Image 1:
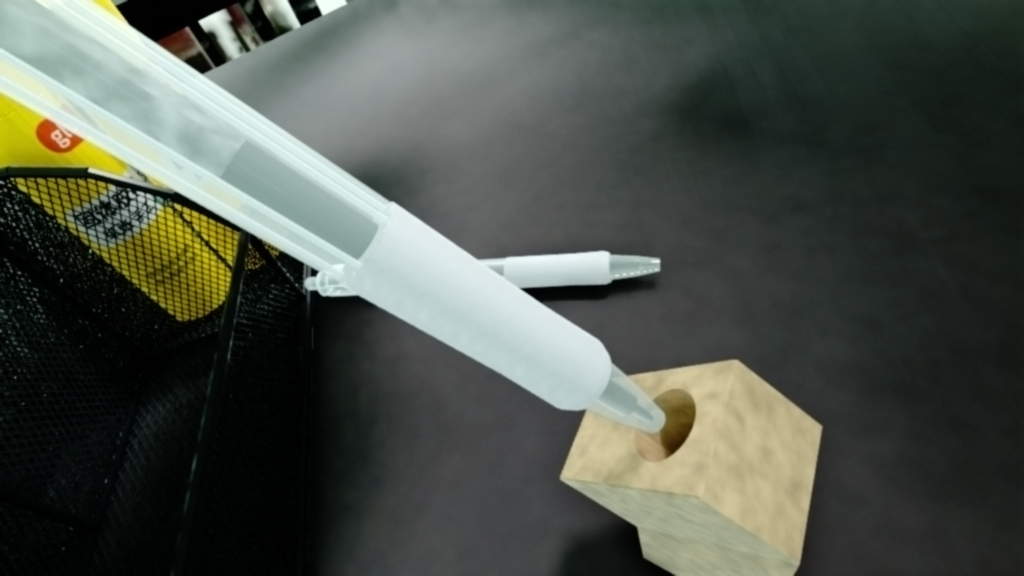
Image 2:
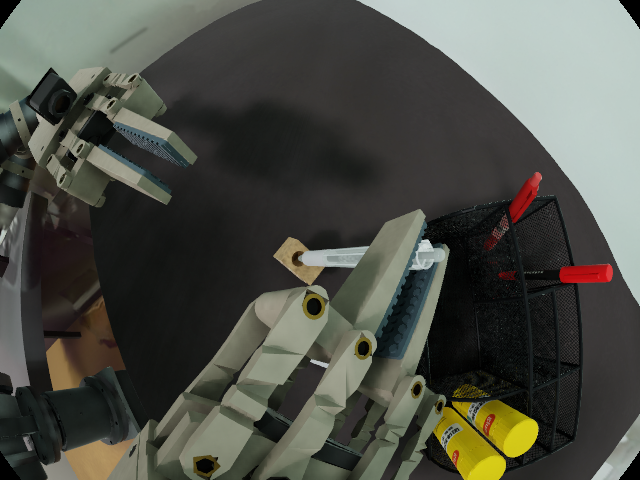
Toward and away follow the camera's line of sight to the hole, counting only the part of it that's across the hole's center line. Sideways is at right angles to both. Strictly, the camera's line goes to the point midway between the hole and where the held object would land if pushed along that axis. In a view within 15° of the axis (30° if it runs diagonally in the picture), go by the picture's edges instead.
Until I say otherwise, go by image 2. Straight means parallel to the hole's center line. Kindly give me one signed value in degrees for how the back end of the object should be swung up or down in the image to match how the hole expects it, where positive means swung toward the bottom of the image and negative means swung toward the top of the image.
+9°
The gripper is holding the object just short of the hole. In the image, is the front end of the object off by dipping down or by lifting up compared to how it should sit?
down
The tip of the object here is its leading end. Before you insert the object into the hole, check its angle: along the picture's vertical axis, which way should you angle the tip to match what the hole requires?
Up
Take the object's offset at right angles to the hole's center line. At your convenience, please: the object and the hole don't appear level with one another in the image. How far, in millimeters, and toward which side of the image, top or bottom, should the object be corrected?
Toward the bottom, 1 mm
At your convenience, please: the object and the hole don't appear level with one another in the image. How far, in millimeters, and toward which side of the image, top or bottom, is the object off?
Toward the top, 1 mm
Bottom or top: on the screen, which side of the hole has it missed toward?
top
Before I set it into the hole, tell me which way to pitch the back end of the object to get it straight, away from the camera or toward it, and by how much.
Away from the camera by 7°
